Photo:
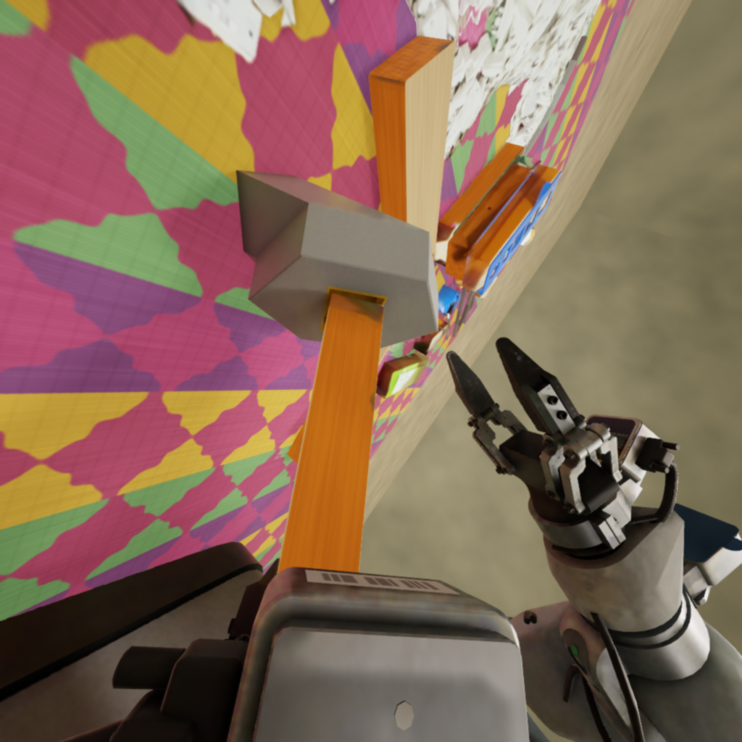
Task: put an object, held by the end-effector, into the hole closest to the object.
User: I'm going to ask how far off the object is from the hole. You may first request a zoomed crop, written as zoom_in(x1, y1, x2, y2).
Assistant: zoom_in(170, 240, 530, 600)
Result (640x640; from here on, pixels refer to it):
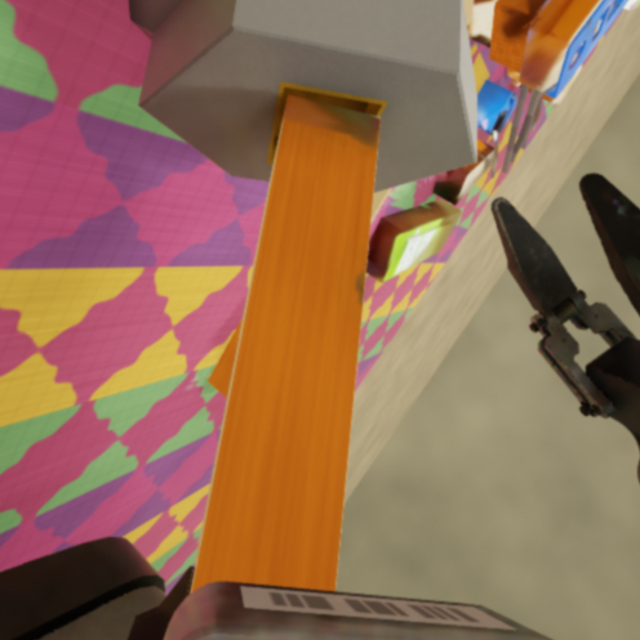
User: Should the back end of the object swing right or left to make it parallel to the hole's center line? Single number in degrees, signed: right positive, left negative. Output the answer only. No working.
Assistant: +3
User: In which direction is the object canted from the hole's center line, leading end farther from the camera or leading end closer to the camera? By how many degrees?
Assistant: 9° farther
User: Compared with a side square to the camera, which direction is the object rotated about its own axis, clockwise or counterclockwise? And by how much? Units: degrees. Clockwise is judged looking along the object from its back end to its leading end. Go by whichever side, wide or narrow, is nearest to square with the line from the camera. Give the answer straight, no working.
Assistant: 6° clockwise
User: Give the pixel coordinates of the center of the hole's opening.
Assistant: [318, 137]
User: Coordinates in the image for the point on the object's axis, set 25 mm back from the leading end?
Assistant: [311, 199]
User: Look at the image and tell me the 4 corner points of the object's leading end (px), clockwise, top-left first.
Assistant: [288, 92], [381, 115], [340, 197], [269, 182]
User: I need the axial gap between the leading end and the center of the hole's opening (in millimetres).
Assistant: 8
